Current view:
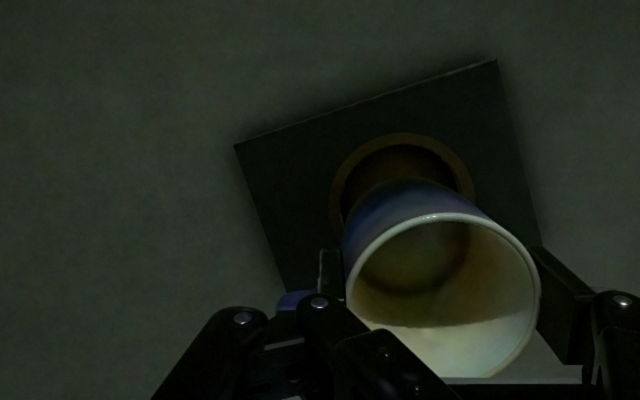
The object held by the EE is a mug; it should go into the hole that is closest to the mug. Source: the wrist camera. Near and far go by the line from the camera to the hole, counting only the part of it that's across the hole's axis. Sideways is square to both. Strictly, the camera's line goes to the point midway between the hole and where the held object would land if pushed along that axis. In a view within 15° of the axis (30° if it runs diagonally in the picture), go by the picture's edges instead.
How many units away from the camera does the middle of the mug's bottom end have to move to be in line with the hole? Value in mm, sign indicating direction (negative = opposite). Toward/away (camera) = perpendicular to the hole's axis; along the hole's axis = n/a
-4.8
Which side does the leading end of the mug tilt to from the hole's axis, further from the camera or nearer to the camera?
nearer
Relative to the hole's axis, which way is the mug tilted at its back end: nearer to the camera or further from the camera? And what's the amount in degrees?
5 degrees further
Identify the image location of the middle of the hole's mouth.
x=401, y=206
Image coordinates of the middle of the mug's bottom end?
x=404, y=234
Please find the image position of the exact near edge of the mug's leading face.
x=376, y=183
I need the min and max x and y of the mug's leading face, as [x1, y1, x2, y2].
[344, 175, 465, 289]
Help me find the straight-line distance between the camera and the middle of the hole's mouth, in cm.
23.9 cm
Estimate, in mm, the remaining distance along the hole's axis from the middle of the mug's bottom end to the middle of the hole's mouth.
Unclear when looking along the axis: about 12 to 37 mm. A look from the side would settle it.
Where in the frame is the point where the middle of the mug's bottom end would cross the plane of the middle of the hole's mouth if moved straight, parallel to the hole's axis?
x=397, y=219
